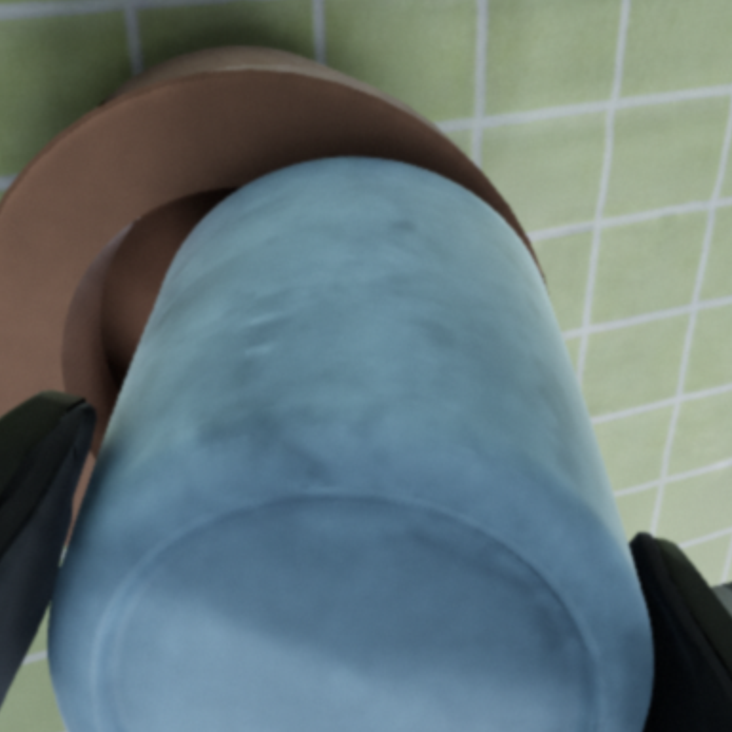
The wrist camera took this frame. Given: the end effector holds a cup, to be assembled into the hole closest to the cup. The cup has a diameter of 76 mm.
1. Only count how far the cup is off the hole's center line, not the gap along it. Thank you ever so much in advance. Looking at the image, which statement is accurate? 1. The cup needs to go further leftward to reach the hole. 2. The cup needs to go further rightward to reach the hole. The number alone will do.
1
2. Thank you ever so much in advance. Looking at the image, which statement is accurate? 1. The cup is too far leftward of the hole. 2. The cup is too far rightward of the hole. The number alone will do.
2
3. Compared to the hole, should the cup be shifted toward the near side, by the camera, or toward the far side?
Toward the far side, 10.2 mm.
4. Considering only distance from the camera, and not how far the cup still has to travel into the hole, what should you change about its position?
Move it farther from the camera
